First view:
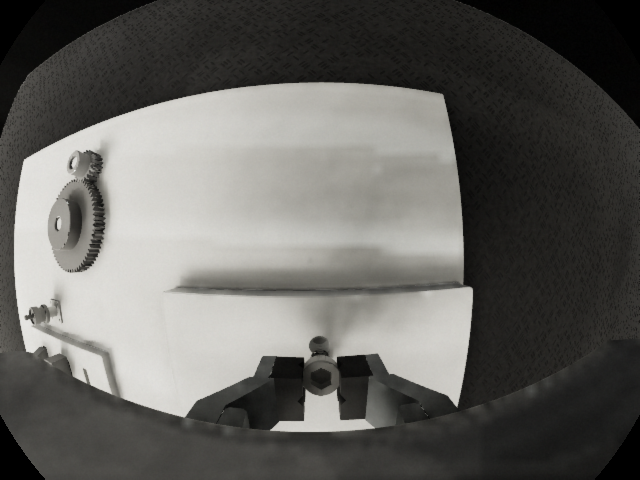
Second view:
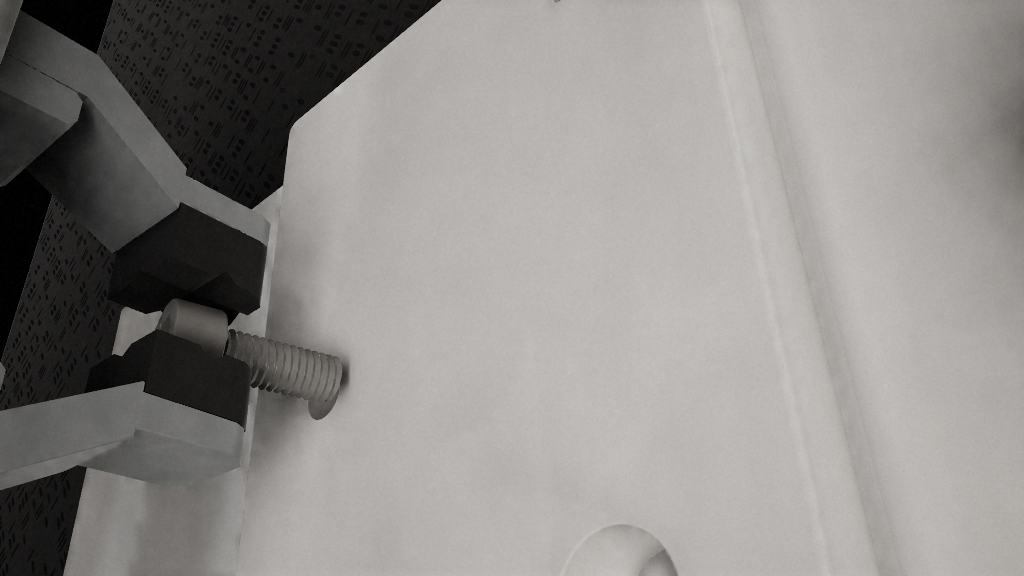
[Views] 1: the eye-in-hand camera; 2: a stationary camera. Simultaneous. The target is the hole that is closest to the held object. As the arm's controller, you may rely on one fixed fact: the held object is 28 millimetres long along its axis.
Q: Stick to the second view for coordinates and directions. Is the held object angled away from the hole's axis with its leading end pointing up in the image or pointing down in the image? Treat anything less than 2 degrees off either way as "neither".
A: Up
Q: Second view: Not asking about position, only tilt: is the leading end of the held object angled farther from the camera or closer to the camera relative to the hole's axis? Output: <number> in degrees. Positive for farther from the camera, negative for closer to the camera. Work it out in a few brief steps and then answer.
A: Leading end at (330, 380)
20 mm back along its center line: (214, 351)
If it were straight, that would be at (224, 343)
The difference has a component of 8.5 px farther from the camera
At about 2.73 px/mm, that's 8.5 / 2.73 = 3.1 mm
Its rear end leans asin(3.1 / 20) = 9° that way, so its leading end points closer to the camera
Final answer: -9
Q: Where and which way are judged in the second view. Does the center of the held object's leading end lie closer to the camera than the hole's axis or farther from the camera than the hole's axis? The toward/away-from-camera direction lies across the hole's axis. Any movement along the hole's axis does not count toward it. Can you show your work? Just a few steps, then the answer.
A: The second view: leading end at (330, 380), hole at (323, 393)
The first view: leading end at (320, 358), hole at (319, 345)
Let g be the gap along the axis, d the offset away from the second view's camera, and s the offset downward in the second view
s ≈ -2.5 mm
In the second view it looks -0.4 mm out along the axis: 0.86 g + 0.51 d = -0.4
In the first view it looks 5.5 mm out along the axis: 0.37 g - 0.81 d - 0.46 s = 5.5
Solving: g = 2.1 mm, d = -4.4 mm
Final answer: Closer
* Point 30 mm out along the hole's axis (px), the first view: (320, 378)
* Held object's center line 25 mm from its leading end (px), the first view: (321, 375)
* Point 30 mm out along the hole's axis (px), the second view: (159, 339)
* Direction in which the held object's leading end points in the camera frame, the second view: [0.81, 0.28, 0.52]
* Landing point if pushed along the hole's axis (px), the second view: (341, 384)
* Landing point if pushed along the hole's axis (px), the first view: (319, 356)
